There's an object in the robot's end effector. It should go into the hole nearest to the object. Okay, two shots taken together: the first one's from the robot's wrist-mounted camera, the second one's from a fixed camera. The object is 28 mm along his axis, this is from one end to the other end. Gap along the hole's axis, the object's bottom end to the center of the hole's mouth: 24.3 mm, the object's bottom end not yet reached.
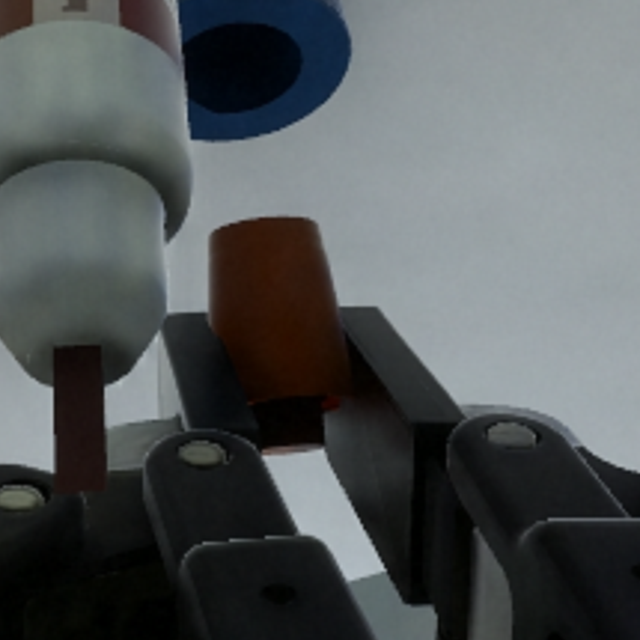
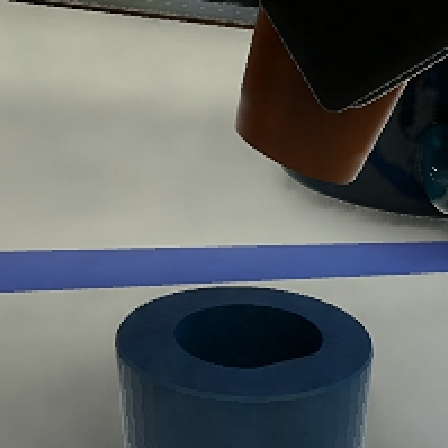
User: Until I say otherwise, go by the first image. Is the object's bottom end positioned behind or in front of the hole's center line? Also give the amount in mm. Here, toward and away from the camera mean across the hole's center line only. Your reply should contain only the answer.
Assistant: behind, 5 mm

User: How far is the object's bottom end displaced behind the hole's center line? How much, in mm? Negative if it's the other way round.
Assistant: +5

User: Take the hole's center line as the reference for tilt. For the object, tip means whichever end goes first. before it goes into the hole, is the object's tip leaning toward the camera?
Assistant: yes

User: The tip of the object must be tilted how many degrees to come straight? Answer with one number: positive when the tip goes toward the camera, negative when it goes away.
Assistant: -18°
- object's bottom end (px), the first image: (263, 232)
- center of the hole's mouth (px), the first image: (234, 70)
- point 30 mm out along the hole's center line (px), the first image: (264, 248)
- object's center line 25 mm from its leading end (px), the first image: (286, 423)
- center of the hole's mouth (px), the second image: (250, 334)
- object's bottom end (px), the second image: (296, 151)
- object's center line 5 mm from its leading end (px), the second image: (311, 110)
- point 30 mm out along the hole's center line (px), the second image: (253, 93)
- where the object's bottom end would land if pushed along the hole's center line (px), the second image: (288, 337)
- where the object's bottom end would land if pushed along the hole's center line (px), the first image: (239, 92)
